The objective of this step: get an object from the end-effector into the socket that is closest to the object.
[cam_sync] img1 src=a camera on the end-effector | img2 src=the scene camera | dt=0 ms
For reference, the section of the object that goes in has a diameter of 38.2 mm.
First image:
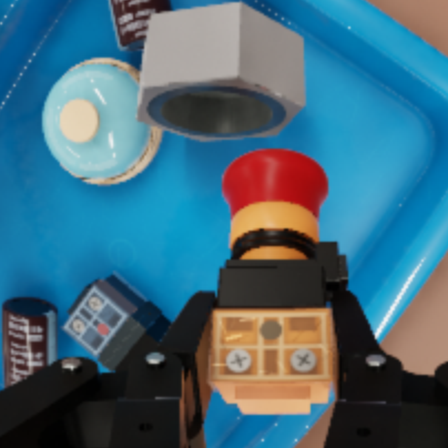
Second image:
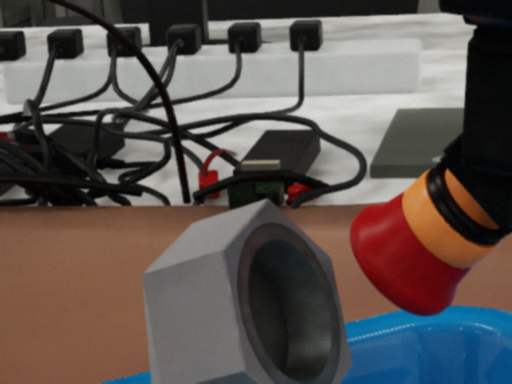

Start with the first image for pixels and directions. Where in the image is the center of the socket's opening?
(216, 114)
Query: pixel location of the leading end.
(275, 177)
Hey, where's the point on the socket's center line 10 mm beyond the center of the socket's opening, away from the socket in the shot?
(215, 139)
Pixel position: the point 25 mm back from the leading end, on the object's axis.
(274, 236)
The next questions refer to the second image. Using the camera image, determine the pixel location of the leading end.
(393, 268)
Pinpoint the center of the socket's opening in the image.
(291, 310)
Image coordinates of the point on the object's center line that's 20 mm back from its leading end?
(438, 228)
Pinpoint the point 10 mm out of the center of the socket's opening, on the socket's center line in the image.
(319, 302)
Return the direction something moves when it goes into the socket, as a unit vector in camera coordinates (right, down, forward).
[-0.81, 0.27, 0.52]
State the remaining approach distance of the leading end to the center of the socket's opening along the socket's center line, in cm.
2.5 cm
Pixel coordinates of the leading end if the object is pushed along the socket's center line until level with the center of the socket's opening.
(323, 287)
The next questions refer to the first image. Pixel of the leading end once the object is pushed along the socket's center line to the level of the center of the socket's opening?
(274, 113)
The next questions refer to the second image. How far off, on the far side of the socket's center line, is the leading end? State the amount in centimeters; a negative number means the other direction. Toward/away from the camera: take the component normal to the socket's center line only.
2.2
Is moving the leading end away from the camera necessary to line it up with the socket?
no
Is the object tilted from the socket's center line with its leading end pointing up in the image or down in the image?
down
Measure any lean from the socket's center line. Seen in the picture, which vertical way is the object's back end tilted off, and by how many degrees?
Up, 22.0°
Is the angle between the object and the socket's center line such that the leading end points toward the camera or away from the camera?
away
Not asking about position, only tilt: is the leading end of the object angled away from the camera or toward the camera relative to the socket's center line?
away
